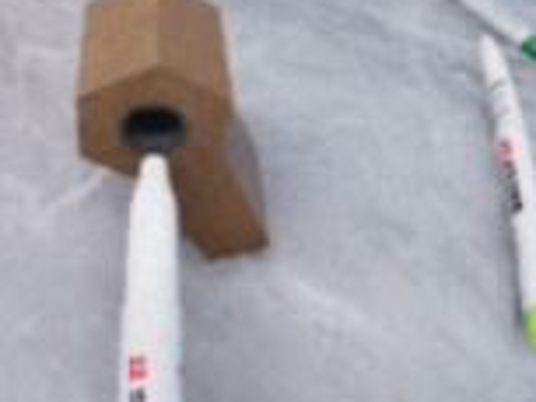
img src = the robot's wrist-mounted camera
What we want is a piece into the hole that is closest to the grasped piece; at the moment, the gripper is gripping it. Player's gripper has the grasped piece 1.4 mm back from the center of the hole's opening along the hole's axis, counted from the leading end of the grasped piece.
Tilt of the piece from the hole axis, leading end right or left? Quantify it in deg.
right, 2°

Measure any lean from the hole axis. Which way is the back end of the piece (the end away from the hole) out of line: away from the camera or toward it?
Away from the camera

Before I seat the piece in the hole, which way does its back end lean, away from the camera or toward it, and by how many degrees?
Away from the camera, by 11 degrees.

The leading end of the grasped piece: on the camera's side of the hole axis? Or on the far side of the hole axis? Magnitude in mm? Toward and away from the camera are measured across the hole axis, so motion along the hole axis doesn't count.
far side, 2.8 mm

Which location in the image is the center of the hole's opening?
[152, 129]

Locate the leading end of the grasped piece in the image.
[154, 145]

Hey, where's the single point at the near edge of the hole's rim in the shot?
[152, 107]

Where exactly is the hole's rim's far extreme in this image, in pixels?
[153, 150]

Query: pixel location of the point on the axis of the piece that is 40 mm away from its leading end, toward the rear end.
[151, 346]

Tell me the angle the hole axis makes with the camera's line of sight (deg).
42°

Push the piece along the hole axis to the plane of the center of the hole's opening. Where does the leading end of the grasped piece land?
[154, 140]

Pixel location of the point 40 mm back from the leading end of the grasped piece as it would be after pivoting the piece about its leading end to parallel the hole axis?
[159, 327]

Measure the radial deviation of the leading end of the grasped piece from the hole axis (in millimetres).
2.8 mm
